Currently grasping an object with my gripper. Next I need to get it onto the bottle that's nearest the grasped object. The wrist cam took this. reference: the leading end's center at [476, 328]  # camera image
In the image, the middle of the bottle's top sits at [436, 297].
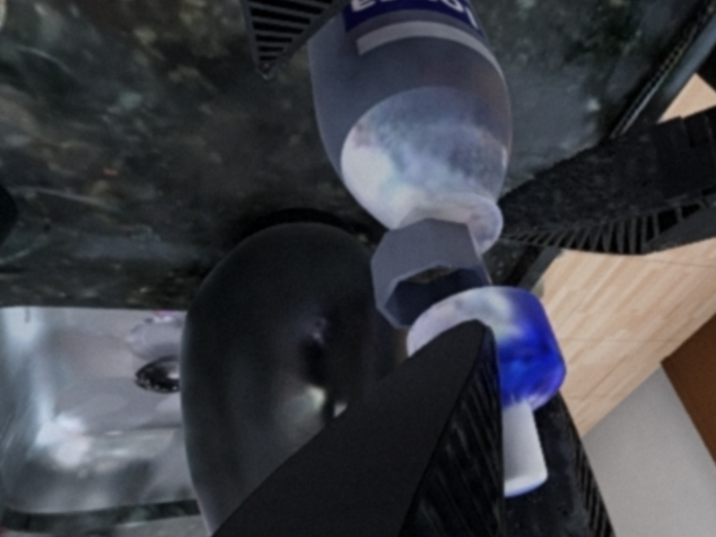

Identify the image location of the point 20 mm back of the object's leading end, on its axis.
[502, 422]
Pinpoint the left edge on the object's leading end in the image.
[407, 347]
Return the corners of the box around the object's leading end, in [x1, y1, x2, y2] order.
[406, 284, 543, 366]
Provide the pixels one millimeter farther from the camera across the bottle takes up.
2.7
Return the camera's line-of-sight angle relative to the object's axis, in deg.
59.7
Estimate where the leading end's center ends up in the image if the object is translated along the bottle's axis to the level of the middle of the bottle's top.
[470, 307]
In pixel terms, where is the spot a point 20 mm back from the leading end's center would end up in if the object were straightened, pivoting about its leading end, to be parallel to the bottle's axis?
[503, 422]
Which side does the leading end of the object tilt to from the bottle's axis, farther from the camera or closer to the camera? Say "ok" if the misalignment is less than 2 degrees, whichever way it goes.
ok
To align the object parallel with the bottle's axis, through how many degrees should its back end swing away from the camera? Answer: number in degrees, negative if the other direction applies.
0.5
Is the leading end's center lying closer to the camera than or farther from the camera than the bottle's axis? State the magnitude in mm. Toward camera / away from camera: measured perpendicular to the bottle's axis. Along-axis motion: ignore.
7.1 mm farther
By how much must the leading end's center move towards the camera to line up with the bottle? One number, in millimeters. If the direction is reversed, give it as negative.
7.1
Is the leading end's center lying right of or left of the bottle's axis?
right
